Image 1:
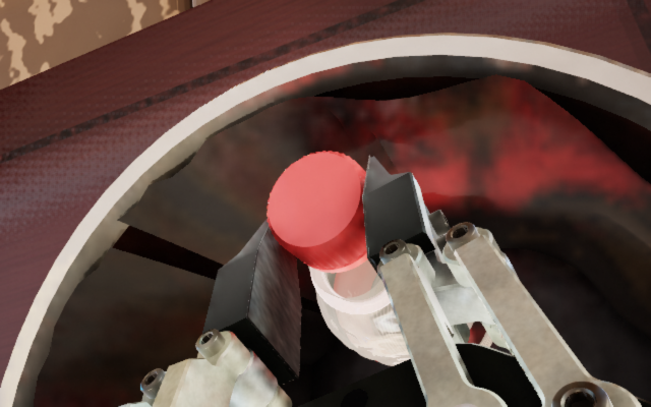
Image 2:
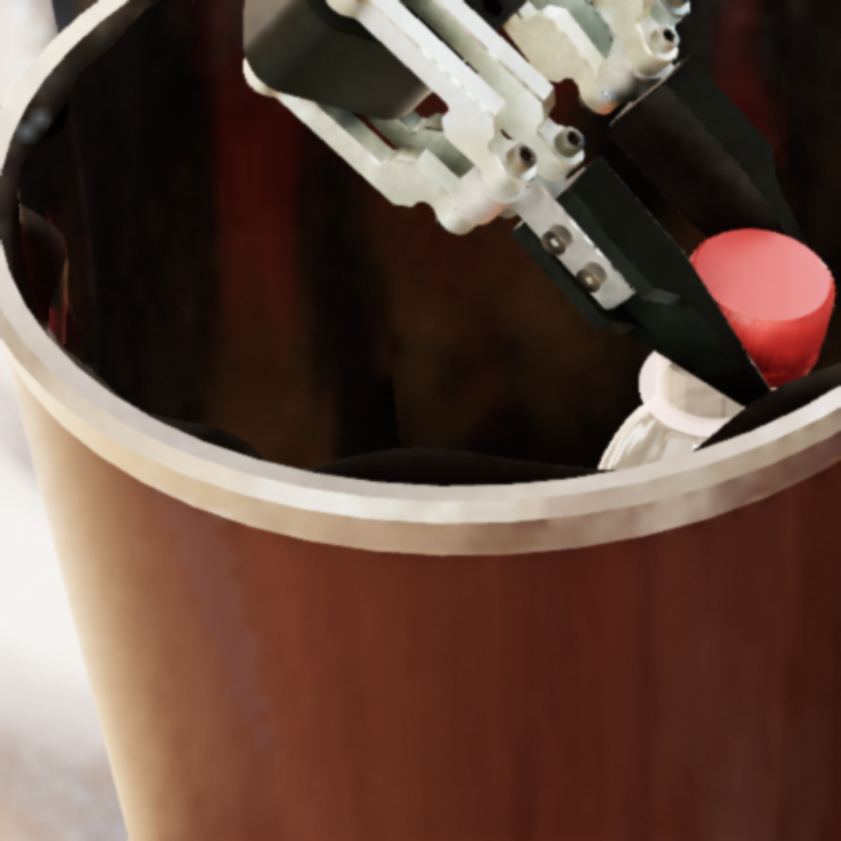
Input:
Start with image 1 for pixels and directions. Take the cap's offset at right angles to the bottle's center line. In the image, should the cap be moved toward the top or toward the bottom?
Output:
Bottom

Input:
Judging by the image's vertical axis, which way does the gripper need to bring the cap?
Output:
Down

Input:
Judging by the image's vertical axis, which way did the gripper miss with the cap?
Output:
Up

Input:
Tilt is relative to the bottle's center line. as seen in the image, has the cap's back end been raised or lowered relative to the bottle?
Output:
it's been raised.

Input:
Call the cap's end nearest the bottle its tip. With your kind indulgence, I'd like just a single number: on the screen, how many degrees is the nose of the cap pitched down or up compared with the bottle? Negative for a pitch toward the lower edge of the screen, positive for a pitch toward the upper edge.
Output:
-8°

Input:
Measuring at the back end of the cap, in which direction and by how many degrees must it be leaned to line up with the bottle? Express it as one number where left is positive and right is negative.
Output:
-5°

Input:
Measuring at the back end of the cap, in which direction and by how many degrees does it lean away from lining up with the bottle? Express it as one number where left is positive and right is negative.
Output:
+5°
